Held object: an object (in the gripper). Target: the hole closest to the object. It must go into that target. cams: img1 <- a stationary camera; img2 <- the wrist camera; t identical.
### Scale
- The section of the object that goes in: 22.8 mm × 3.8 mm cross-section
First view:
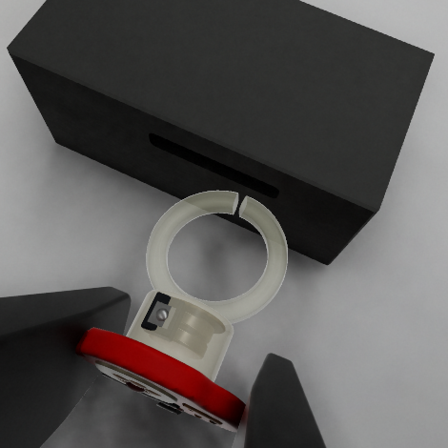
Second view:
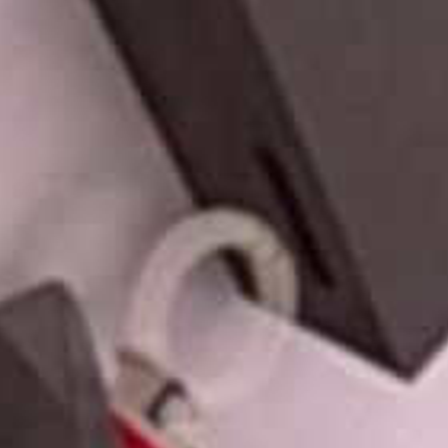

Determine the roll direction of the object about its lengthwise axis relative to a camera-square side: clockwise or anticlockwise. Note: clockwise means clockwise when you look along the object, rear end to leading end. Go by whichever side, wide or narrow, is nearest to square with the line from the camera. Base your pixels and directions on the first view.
anticlockwise

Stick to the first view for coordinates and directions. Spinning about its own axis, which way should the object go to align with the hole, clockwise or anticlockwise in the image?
It should go clockwise.

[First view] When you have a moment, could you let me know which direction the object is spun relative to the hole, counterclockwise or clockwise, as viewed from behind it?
Counterclockwise

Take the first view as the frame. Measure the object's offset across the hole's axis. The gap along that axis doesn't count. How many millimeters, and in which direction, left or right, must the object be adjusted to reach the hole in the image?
6.9 mm, left

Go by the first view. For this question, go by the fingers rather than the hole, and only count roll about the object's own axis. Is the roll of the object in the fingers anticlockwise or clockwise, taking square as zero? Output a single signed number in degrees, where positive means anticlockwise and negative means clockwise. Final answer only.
1

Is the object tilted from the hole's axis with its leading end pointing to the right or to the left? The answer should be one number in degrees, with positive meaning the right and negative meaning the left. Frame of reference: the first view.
-1

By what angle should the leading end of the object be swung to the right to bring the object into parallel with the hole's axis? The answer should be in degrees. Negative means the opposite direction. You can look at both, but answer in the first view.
1

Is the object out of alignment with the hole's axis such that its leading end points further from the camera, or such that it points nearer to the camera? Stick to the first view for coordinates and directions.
further

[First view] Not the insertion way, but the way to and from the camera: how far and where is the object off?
5.1 mm too far from the camera

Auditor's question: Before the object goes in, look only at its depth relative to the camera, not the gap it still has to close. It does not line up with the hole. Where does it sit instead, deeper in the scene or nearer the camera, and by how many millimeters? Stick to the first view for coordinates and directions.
Deeper in the scene, 5.1 mm
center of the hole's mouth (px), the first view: (212, 166)
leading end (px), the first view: (242, 197)
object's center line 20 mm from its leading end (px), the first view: (195, 302)
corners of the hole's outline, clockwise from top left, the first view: (147, 131), (280, 189), (276, 200), (150, 144)
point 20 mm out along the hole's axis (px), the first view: (154, 274)
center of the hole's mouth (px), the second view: (296, 219)
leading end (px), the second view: (272, 240)
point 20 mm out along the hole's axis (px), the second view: (174, 346)
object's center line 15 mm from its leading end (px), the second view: (195, 337)
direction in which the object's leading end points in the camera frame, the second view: [0.57, -0.74, 0.36]
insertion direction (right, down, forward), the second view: [0.64, -0.69, 0.34]
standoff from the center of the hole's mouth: 0.4 mm
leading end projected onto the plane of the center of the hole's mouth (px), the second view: (275, 238)
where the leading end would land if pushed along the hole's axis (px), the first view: (243, 195)

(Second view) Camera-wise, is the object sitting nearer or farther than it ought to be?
farther
